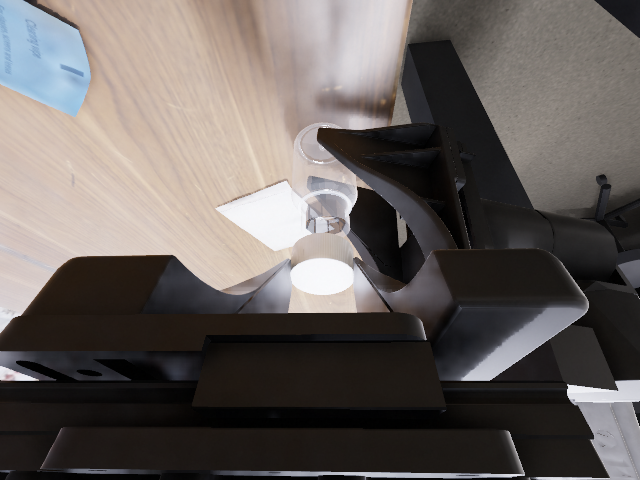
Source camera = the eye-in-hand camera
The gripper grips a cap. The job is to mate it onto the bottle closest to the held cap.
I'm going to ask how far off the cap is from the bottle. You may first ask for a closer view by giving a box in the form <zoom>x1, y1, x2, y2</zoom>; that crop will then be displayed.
<zoom>260, 180, 390, 310</zoom>
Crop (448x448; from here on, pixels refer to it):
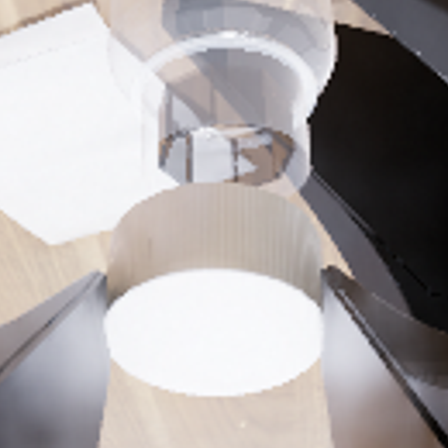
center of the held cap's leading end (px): (215, 252)
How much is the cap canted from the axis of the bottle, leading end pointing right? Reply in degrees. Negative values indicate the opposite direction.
1
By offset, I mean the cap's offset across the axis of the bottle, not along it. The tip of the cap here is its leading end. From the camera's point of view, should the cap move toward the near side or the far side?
Toward the far side.
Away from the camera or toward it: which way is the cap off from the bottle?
toward
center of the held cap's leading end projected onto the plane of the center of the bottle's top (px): (213, 151)
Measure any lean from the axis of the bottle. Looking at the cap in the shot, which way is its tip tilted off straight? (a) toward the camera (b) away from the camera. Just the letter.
b
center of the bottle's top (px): (224, 159)
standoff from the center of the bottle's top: 21 mm
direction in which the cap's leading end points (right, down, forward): [0.01, -0.75, 0.66]
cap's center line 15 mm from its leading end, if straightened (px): (216, 332)
